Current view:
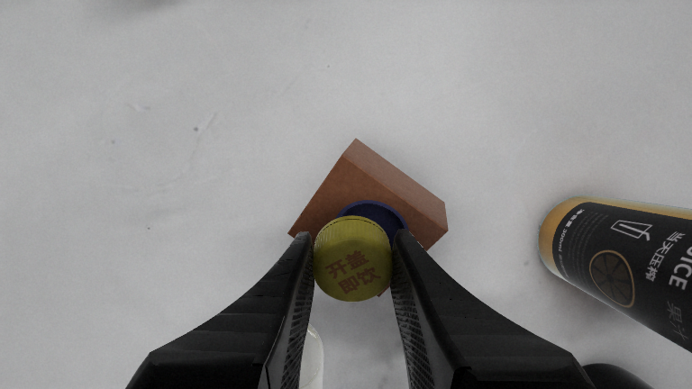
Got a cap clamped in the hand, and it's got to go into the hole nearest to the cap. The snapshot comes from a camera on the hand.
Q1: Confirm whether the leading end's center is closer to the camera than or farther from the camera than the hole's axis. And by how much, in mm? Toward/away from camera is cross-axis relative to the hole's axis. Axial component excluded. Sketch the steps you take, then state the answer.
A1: Leading end at (352, 248), hole at (370, 235)
Gap along the axis ≈ 15.5 mm
Pushed straight in, it lands at (359, 229)
Its miss has a component of 1.4 px closer to the camera
Scale that way ≈ 1.88 px/mm
Offset = 1.4 / 1.88 = 0.7 mm
Answer: 0.7 mm closer
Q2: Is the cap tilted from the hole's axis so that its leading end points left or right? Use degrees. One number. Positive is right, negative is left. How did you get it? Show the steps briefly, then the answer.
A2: Leading end at (352, 248)
10 mm back along its center line: (352, 263)
If it were straight, that would be at (346, 263)
The difference has a component of 5.6 px right
At about 2.64 px/mm, that's 5.6 / 2.64 = 2.1 mm
Its back end leans asin(2.1 / 10) = 12° that way, so its leading end points left
Answer: -12
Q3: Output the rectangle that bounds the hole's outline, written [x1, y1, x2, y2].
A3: [336, 203, 405, 264]
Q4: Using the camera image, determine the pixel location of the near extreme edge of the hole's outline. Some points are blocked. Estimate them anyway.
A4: (380, 205)
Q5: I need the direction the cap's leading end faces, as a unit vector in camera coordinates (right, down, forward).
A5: [0.00, -0.40, 0.92]
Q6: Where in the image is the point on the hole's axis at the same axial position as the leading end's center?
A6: (364, 254)
